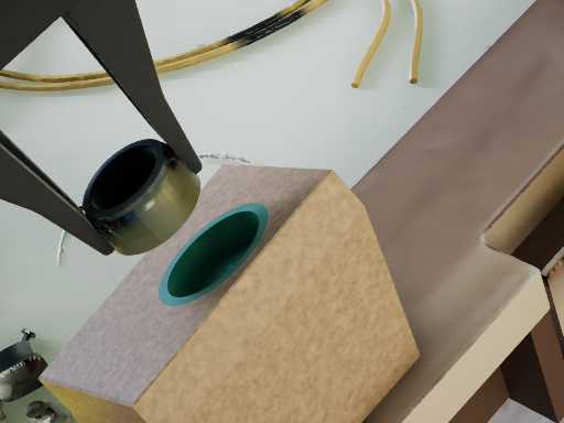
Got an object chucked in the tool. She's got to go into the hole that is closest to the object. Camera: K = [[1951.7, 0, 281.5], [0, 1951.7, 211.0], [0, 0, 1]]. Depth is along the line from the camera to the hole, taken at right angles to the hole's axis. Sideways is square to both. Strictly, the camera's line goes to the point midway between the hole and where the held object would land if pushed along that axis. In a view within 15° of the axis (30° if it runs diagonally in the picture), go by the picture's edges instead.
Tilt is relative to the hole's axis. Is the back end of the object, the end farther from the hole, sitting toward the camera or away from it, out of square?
Toward the camera
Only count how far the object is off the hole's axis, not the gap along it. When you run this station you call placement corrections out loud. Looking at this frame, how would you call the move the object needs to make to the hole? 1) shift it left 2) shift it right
2
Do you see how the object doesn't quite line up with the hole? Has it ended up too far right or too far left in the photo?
It's ended up too far left.
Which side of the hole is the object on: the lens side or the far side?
the far side
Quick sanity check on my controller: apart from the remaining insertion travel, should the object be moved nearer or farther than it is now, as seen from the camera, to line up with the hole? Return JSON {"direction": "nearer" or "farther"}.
{"direction": "nearer"}
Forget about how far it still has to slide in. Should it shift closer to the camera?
Yes
